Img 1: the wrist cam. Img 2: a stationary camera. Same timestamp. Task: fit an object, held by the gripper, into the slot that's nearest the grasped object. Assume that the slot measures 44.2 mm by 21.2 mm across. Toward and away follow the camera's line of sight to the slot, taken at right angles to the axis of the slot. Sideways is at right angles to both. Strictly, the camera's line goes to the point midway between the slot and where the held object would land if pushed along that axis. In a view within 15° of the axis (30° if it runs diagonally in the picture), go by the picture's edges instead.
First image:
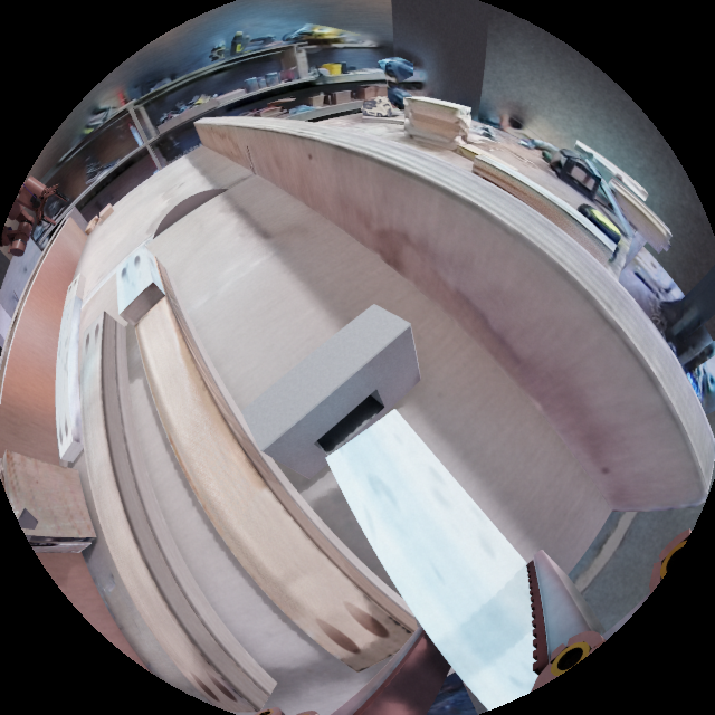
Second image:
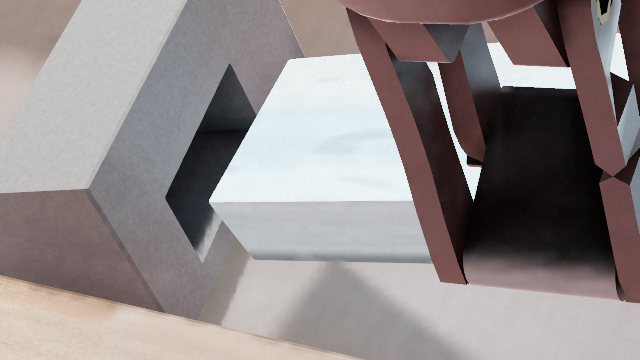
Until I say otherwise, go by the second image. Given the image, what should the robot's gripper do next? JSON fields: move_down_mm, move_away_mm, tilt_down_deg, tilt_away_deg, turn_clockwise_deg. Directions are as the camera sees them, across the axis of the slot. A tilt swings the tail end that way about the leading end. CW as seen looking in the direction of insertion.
{"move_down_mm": -0.1, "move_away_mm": 0.5, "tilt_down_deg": -1, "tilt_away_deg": 12, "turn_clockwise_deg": 3}
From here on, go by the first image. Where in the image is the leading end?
(367, 441)
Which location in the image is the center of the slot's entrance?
(351, 424)
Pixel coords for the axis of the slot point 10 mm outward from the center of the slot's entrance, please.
(362, 436)
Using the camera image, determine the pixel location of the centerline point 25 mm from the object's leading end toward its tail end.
(391, 477)
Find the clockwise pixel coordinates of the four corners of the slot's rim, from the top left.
(313, 443), (376, 388), (384, 407), (329, 456)
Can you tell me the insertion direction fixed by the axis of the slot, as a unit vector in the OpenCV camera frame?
[-0.60, -0.47, 0.64]
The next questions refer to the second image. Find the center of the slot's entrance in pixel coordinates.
(216, 160)
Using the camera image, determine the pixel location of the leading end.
(271, 158)
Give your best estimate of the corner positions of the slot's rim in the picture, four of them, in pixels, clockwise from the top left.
(229, 62), (262, 127), (202, 263), (164, 197)
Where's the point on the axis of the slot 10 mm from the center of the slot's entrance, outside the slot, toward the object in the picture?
(254, 158)
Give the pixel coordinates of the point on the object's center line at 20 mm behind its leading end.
(342, 156)
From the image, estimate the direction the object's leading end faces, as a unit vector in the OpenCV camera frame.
[-0.79, 0.01, 0.62]
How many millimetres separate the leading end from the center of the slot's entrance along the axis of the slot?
14.4 mm
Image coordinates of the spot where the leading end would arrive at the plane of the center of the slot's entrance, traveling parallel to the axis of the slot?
(215, 161)
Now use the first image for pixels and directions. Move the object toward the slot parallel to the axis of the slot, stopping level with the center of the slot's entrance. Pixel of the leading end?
(351, 424)
